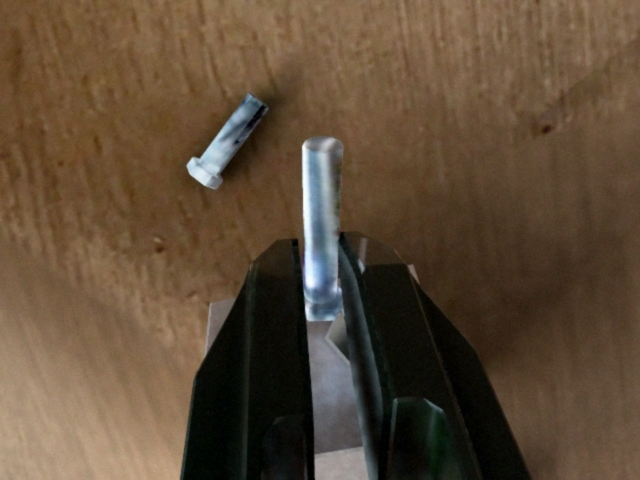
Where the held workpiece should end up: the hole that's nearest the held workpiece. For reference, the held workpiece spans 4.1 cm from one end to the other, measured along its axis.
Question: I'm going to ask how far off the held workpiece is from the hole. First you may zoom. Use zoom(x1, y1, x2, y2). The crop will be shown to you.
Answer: zoom(110, 110, 430, 430)
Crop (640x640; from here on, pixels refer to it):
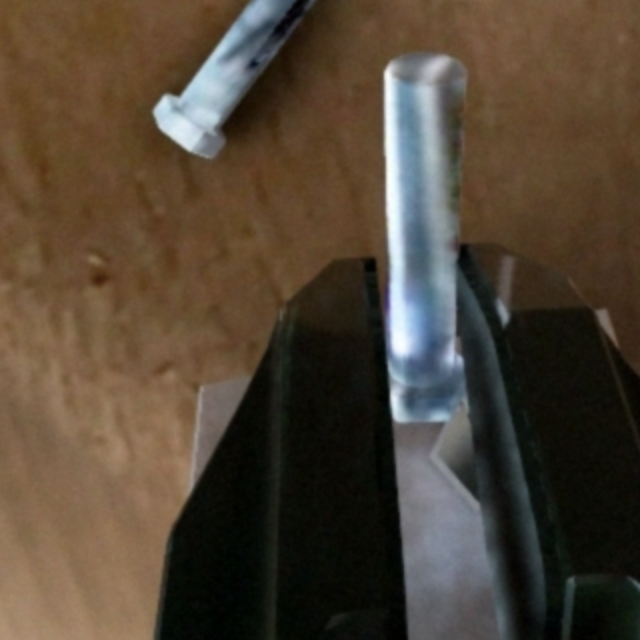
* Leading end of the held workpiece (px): (419, 392)
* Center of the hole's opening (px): (504, 442)
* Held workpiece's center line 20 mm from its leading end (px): (423, 251)
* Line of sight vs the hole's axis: 35°
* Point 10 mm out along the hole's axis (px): (493, 393)
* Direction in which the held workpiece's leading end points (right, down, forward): [-0.02, 0.82, 0.57]
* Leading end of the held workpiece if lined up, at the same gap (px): (490, 380)
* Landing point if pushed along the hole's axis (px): (438, 453)
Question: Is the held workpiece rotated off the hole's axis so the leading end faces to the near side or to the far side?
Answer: Near side
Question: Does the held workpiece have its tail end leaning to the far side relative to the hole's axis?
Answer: Yes
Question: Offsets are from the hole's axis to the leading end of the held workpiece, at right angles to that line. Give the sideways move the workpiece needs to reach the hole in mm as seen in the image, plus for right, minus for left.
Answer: +8.3 mm
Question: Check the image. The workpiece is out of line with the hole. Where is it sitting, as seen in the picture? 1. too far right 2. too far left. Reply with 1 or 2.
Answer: 2
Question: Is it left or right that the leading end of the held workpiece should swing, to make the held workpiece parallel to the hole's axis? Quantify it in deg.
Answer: 13° right
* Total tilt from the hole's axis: 15°
